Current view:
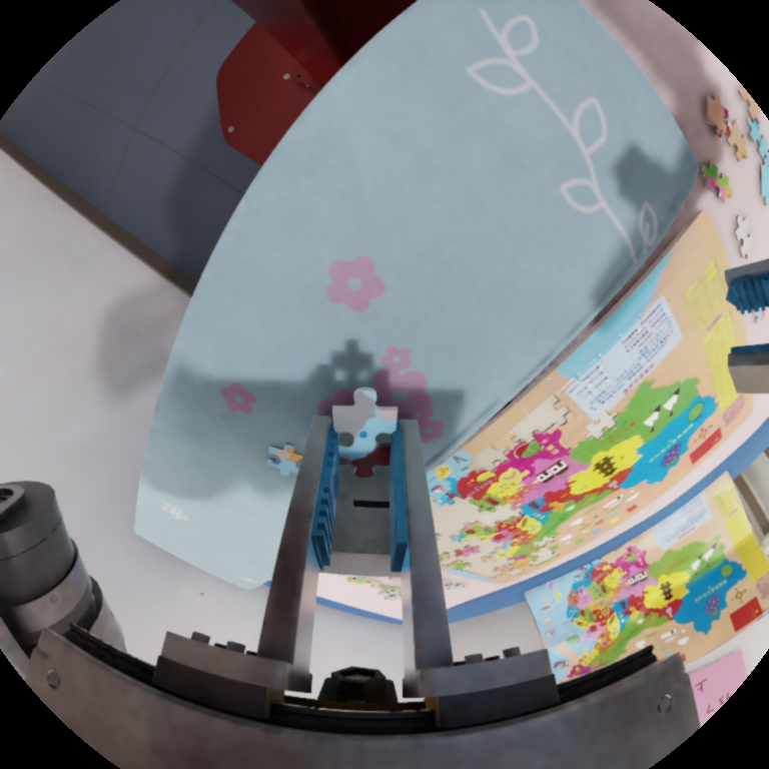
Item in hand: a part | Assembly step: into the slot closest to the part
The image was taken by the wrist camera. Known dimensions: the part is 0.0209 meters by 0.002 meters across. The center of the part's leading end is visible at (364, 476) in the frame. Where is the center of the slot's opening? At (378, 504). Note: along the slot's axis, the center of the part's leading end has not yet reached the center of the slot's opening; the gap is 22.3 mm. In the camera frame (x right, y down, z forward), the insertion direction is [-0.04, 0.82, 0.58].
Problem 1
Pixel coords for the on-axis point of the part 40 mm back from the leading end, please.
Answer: (365, 393)

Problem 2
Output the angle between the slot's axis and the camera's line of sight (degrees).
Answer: 33°

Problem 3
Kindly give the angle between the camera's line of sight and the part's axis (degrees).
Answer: 39°

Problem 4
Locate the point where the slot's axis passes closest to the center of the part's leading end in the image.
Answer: (379, 473)

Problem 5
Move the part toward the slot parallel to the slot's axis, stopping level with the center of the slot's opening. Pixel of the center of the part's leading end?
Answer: (364, 507)

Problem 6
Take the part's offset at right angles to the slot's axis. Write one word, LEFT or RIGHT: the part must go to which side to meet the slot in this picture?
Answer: RIGHT

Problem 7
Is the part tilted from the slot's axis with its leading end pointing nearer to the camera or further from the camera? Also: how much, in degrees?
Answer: Nearer, 1°

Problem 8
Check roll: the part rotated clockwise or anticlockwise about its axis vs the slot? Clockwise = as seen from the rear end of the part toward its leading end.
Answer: Anticlockwise

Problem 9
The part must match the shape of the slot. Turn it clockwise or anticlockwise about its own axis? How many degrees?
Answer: Clockwise, 3°

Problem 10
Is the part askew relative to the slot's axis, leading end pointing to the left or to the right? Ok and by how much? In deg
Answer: Left, 1°

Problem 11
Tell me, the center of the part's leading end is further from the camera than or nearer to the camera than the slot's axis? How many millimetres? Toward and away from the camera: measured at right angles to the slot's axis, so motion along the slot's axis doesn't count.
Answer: Nearer, 1.7 mm

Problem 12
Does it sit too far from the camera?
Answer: No.
